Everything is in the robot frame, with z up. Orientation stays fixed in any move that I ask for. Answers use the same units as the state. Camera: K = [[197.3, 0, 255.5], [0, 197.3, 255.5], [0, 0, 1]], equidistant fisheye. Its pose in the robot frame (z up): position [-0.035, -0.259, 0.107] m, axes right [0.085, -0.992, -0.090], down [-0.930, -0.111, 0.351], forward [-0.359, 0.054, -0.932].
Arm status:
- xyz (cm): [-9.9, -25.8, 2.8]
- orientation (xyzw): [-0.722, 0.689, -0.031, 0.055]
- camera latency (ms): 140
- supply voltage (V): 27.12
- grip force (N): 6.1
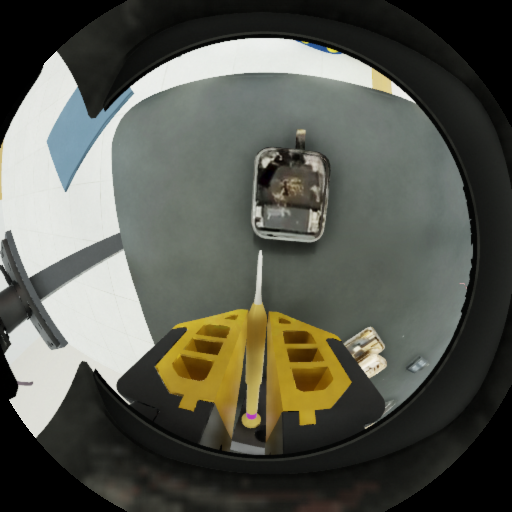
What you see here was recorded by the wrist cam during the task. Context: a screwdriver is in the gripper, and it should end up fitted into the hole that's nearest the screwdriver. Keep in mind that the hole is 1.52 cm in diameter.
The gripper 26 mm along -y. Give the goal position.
[-9.9, -28.4, 2.8]

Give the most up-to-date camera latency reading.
140 ms
